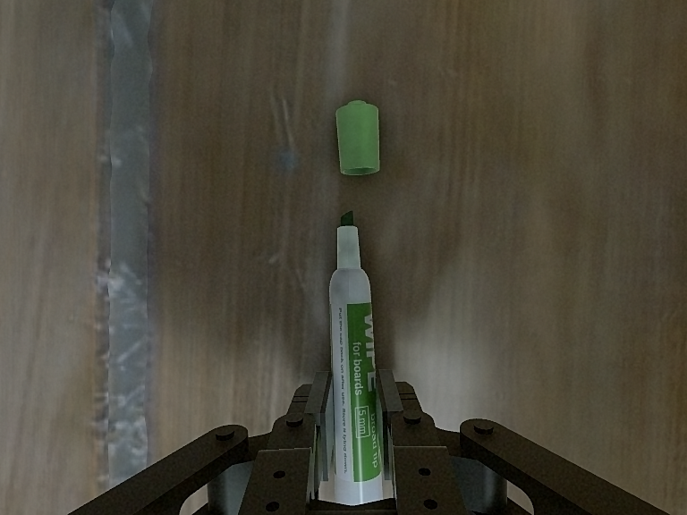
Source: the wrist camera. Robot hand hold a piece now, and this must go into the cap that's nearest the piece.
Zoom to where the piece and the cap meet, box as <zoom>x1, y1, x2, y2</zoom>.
<zoom>280, 130, 440, 290</zoom>
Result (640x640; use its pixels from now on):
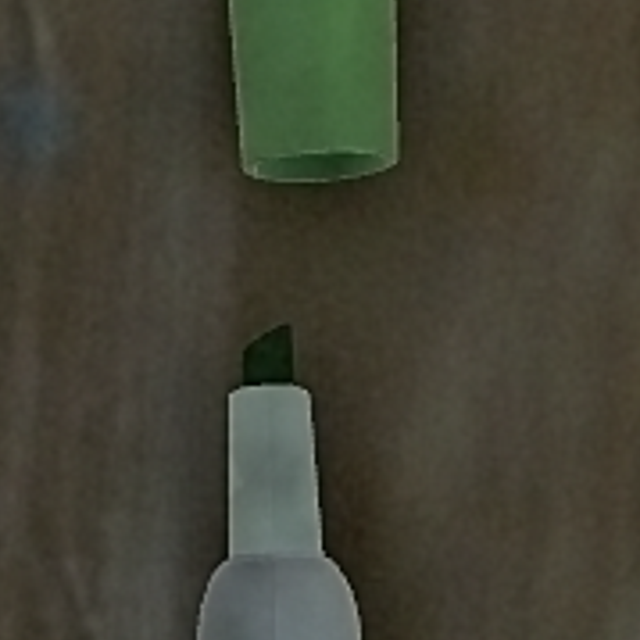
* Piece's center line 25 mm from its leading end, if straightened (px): (288, 575)
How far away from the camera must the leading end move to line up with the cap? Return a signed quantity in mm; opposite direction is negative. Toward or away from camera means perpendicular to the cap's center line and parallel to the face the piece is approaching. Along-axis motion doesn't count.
2.4
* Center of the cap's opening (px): (320, 166)
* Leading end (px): (274, 324)
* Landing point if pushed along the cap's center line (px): (266, 164)
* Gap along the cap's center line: 15.8 mm
